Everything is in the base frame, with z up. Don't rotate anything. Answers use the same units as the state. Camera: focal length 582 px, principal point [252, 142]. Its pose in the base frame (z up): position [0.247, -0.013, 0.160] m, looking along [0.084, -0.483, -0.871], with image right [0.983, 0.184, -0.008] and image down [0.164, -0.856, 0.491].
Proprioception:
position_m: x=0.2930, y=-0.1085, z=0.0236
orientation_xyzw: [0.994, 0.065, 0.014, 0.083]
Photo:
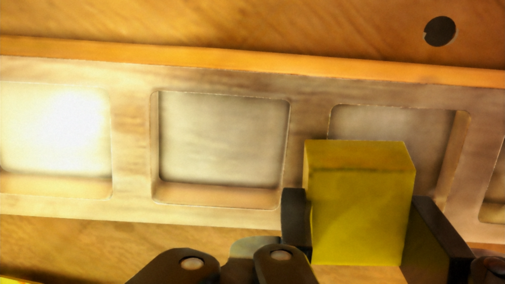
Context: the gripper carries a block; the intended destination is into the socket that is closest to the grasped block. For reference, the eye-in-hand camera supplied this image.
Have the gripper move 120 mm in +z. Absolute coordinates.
x=0.2930, y=-0.1085, z=0.1436
